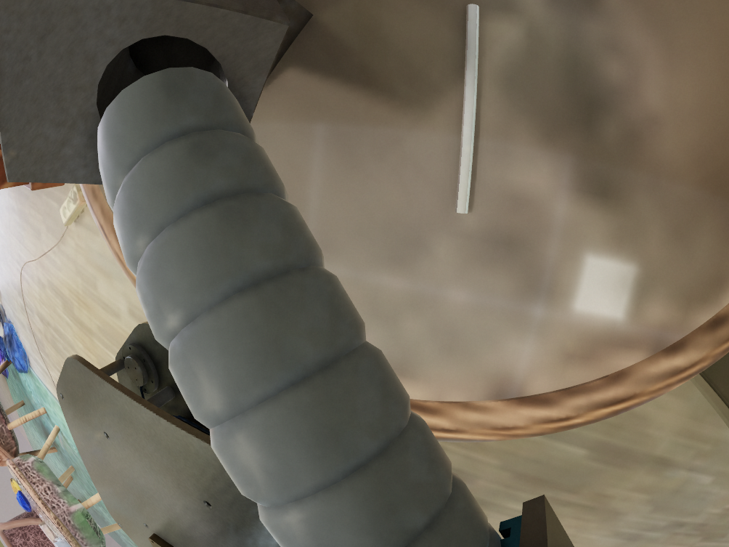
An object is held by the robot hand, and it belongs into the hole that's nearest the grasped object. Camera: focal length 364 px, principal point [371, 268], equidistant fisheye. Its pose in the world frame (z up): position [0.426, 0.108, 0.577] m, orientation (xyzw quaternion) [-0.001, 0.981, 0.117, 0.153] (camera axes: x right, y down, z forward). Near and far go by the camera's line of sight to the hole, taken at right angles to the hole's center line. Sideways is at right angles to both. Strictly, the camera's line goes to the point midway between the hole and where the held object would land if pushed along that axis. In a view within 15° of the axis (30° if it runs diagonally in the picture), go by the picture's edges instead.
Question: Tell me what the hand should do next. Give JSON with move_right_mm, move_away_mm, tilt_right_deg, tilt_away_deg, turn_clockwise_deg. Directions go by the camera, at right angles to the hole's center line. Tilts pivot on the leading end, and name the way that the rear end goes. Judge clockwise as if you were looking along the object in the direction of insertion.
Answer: {"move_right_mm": -1.6, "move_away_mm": 1.4, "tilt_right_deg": -20, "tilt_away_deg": -10, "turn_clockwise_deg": 0}
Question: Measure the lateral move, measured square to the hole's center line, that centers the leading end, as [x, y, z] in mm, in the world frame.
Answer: [1.8, 0.7, 0.8]
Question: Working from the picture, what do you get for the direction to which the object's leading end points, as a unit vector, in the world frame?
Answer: [0.57, -0.80, -0.17]
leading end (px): [165, 125]
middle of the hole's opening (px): [161, 100]
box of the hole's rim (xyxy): [96, 35, 228, 155]
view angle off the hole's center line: 29°
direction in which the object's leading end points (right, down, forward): [-0.52, -0.84, 0.14]
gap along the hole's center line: 11.6 mm
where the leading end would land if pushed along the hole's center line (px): [170, 94]
